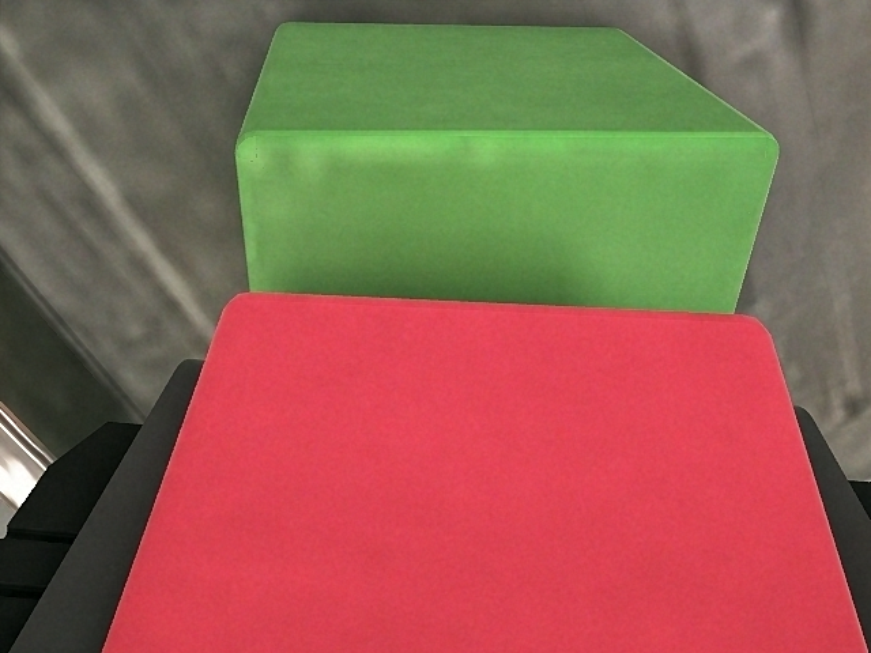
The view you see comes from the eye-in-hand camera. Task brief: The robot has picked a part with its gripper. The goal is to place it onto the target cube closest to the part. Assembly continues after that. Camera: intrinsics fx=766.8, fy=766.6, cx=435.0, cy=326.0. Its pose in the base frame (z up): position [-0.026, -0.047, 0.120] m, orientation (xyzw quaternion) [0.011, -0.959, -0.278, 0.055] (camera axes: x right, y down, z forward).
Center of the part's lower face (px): (482, 445)
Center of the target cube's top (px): (498, 372)
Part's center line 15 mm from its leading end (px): (476, 626)
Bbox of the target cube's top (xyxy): [230, 137, 791, 549]
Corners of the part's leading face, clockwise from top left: (225, 278), (771, 303), (655, 557), (297, 535)
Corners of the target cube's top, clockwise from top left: (230, 137), (791, 138), (677, 528), (275, 549)
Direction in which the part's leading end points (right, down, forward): [0.07, -0.73, 0.68]
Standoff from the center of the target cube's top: 17.5 mm
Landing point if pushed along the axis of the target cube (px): (456, 330)
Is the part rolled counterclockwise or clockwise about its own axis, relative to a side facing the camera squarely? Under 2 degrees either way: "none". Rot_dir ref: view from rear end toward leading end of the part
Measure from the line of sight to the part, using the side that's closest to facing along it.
none
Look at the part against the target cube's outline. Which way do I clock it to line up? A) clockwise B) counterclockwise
A
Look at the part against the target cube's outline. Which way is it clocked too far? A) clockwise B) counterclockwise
B
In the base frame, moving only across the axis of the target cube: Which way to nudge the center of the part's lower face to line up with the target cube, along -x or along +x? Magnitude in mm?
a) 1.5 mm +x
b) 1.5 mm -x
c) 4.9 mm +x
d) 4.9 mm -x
d
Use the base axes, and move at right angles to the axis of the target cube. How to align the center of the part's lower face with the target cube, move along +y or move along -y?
+y
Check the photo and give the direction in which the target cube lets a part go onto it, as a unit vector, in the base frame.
[0.00, 0.00, -1.00]
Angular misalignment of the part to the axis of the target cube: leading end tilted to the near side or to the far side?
Near side
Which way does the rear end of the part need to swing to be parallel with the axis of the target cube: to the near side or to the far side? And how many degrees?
Near side, 12 degrees
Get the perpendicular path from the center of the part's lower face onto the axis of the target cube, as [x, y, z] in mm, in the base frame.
[-4.9, 5.2, 0.0]
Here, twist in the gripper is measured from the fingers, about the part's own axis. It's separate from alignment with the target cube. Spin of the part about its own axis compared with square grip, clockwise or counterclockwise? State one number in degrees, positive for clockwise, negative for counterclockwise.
-2
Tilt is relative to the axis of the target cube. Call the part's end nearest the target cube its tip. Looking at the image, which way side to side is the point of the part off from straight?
Right
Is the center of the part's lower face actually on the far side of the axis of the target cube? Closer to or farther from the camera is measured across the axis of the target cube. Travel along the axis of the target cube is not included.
No
